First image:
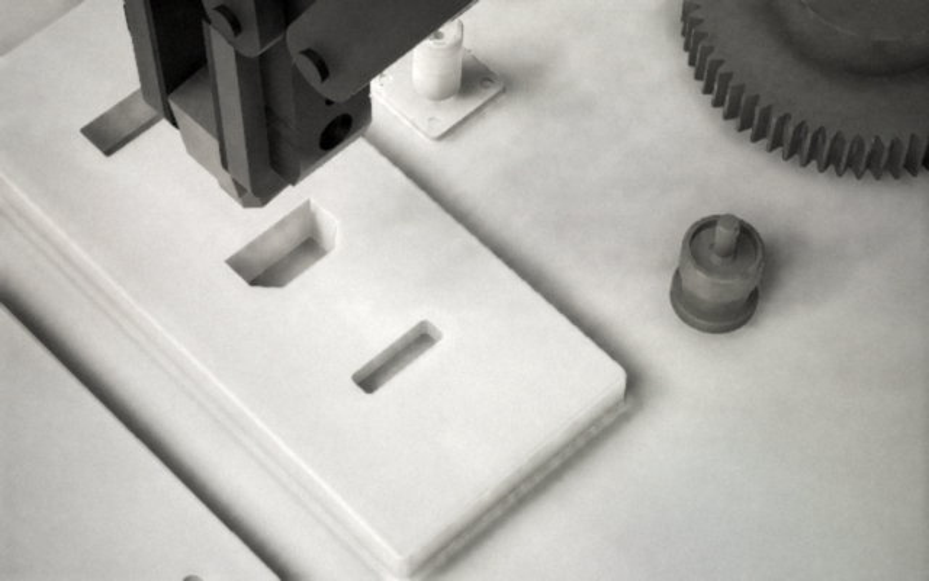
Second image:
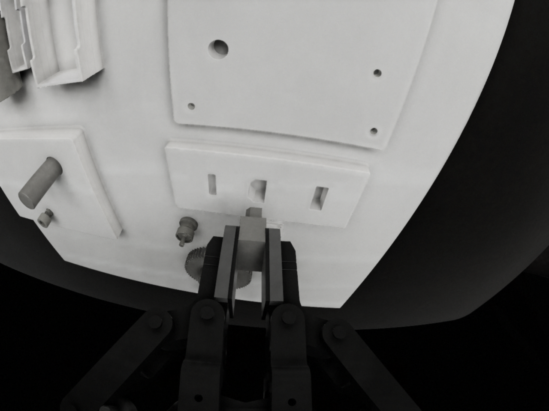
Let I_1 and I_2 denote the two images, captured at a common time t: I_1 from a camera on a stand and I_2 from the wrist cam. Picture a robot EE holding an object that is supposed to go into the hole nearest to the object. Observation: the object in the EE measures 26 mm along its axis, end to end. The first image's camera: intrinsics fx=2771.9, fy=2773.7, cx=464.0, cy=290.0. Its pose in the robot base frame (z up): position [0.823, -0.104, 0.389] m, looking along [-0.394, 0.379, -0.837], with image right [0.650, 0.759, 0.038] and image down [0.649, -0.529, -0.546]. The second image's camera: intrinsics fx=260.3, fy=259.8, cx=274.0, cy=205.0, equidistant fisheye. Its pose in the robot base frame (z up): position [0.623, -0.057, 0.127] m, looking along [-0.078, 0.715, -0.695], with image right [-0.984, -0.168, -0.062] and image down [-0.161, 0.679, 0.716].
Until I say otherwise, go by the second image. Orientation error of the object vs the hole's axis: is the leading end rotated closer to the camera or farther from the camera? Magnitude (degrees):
Farther, 9 degrees

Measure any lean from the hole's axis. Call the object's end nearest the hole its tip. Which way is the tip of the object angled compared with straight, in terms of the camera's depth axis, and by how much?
Away from the camera, 9°

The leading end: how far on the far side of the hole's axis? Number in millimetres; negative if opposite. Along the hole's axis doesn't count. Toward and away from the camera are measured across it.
-1.8

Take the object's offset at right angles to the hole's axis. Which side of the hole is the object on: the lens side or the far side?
the lens side
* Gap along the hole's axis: 23.5 mm
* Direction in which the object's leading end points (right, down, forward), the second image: [-0.02, -0.61, 0.79]
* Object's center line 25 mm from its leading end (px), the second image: [250, 255]
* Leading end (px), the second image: [253, 219]
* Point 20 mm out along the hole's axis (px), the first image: [286, 176]
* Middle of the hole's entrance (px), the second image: [257, 191]

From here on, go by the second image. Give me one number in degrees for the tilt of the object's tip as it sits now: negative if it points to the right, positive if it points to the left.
+3°

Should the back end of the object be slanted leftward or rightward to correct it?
It should be slanted leftward.
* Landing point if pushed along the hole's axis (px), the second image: [257, 189]
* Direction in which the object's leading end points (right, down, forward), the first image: [0.11, 0.49, 0.86]
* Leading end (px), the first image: [275, 167]
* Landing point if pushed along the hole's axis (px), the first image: [278, 251]
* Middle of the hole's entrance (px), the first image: [288, 247]

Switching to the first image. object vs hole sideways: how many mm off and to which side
1.6 mm, left

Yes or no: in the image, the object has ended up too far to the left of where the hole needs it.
Yes
